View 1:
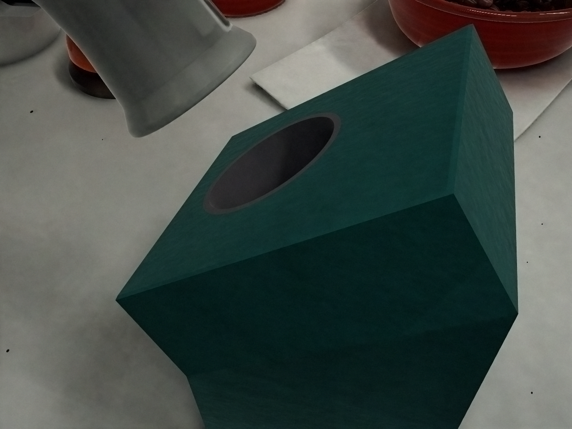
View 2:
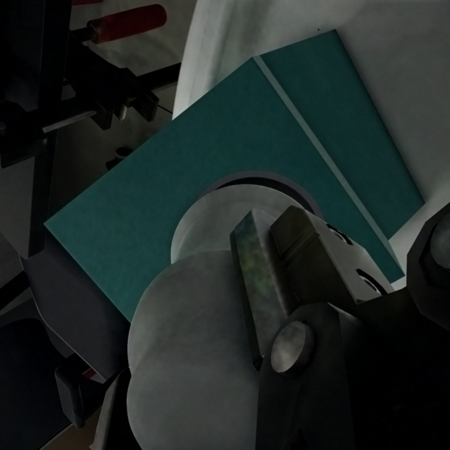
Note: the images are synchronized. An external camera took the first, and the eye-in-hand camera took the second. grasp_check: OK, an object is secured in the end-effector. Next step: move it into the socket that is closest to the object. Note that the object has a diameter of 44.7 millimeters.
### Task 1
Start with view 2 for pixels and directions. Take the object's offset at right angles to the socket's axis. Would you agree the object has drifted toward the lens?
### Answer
Yes
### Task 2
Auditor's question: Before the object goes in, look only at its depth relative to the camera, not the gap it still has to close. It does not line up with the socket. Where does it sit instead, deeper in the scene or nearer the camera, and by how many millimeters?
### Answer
Nearer the camera, 6.4 mm
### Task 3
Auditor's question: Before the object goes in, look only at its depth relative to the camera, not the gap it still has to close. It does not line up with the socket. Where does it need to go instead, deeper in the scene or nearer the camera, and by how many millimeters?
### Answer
Deeper in the scene, 6.4 mm
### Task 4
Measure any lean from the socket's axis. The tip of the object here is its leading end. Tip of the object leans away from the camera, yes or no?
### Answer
Yes
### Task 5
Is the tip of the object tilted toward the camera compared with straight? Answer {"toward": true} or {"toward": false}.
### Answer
{"toward": false}
